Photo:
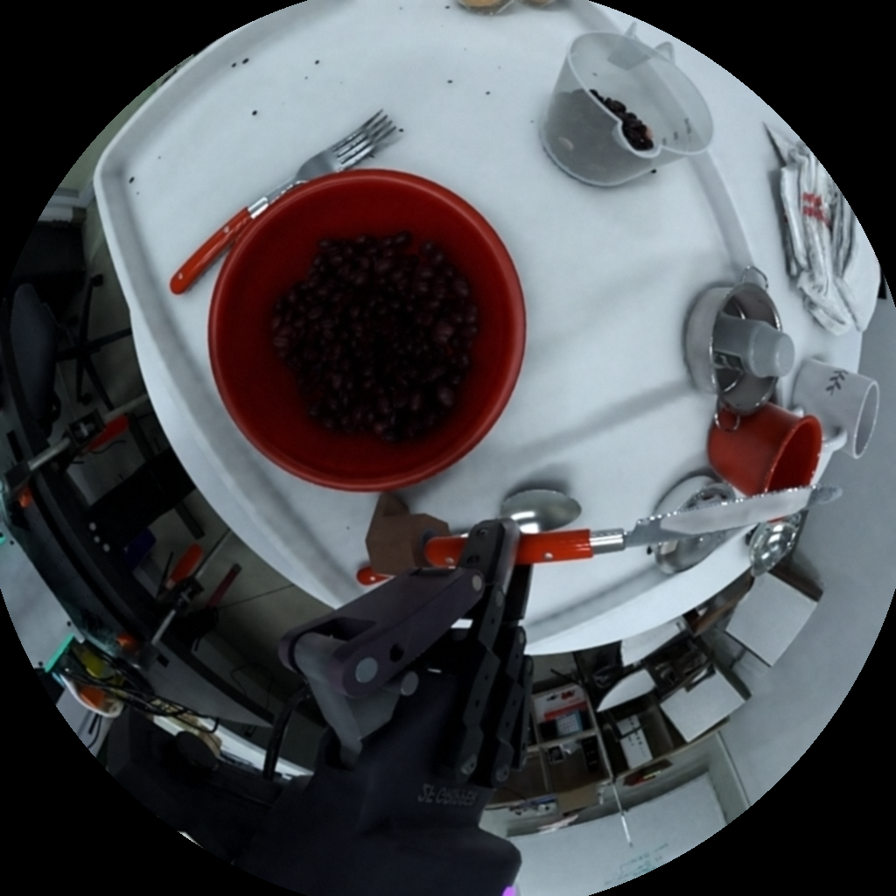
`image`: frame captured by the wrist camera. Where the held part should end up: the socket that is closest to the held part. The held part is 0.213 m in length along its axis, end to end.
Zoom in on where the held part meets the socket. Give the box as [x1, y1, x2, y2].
[380, 460, 550, 630]
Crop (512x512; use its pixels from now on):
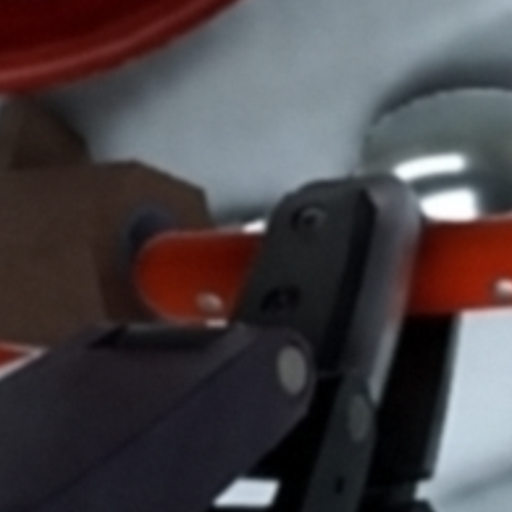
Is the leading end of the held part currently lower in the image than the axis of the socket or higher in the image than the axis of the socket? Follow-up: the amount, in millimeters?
Lower, 2.2 mm
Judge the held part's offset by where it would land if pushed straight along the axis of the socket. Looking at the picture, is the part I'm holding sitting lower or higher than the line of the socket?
lower
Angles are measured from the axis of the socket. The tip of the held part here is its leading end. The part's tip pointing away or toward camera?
toward
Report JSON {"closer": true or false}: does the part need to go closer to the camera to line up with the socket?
{"closer": false}
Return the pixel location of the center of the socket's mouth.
(162, 266)
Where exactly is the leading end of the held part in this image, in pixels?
(143, 278)
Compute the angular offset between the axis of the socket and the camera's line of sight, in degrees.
51°
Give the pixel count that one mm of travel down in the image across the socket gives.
5.2
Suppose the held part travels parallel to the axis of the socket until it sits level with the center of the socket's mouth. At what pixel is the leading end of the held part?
(132, 278)
